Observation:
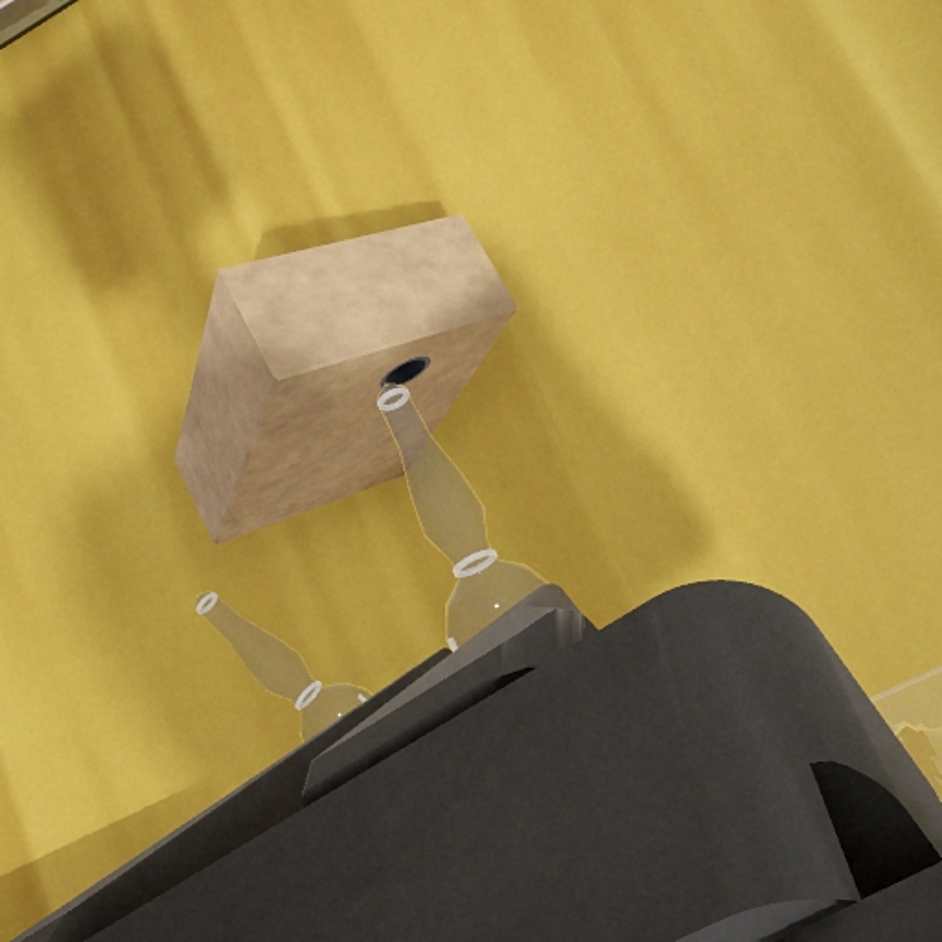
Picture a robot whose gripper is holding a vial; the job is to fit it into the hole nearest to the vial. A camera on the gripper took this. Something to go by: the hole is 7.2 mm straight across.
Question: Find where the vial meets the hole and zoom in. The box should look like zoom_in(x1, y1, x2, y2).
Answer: zoom_in(280, 310, 510, 540)
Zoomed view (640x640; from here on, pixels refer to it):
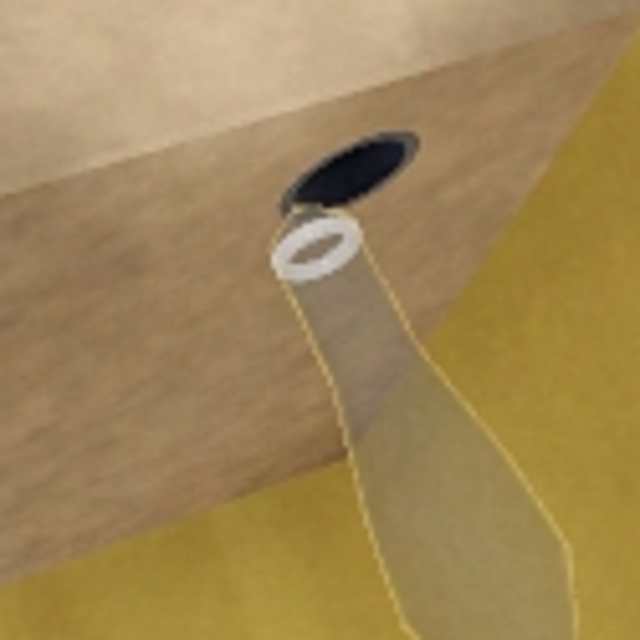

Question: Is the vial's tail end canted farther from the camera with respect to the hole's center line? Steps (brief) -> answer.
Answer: If it were straight, the vial would be seen about 69° from end-on
It's seen about 61° from end-on
Its tail end leans 69 - 61 = 8° closer to the camera, so its leading end points farther from the camera
=> no

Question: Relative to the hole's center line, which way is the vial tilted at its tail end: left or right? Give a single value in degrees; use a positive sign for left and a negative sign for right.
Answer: 2

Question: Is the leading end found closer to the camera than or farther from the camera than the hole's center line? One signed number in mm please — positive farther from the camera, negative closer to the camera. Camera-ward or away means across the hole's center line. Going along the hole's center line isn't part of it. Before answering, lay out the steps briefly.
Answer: Leading end at (295, 206), hole at (349, 176)
Gap along the axis ≈ 1.1 mm
Pushed straight in, it lands at (286, 189)
Its miss has a component of 19.2 px closer to the camera
Scale that way ≈ 6.42 px/mm
Offset = 19.2 / 6.42 = 3.0 mm
=> -3.0
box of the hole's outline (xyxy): [292, 139, 406, 212]
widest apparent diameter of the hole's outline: 127 px
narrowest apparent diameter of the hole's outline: 45 px
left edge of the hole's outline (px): (293, 207)
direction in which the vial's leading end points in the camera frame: [-0.43, -0.82, 0.38]
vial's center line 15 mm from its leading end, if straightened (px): (422, 435)
